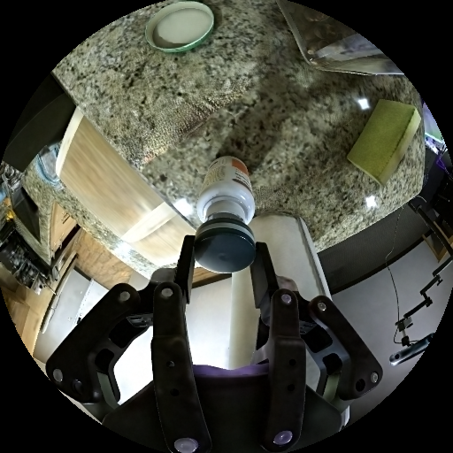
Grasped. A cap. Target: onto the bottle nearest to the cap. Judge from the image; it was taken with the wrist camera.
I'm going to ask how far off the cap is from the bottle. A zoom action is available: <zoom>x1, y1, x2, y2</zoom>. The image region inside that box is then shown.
<zoom>180, 200, 280, 300</zoom>
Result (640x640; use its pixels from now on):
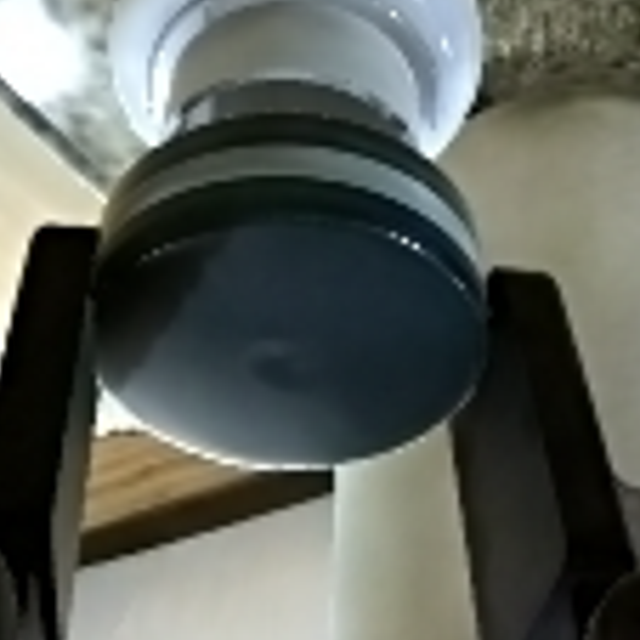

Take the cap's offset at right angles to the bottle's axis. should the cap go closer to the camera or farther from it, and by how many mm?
farther from the camera, 1.6 mm

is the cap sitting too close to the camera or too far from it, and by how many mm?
too close to the camera, 1.6 mm

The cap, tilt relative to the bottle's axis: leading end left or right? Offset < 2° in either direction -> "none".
none

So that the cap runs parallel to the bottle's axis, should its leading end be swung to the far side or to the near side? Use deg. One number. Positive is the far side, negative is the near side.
-1

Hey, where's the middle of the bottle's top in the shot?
(287, 180)

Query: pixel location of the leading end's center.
(287, 262)

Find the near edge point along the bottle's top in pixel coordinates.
(293, 68)

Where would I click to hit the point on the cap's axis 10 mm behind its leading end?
(284, 335)

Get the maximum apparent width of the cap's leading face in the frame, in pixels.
382

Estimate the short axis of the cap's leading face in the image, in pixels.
271

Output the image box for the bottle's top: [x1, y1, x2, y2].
[151, 69, 423, 273]

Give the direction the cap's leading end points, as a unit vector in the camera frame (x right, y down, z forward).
[0.03, -0.65, 0.76]

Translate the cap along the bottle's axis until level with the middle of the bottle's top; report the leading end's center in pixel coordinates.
(292, 170)

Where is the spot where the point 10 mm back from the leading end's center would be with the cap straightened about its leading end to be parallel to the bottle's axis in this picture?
(283, 336)
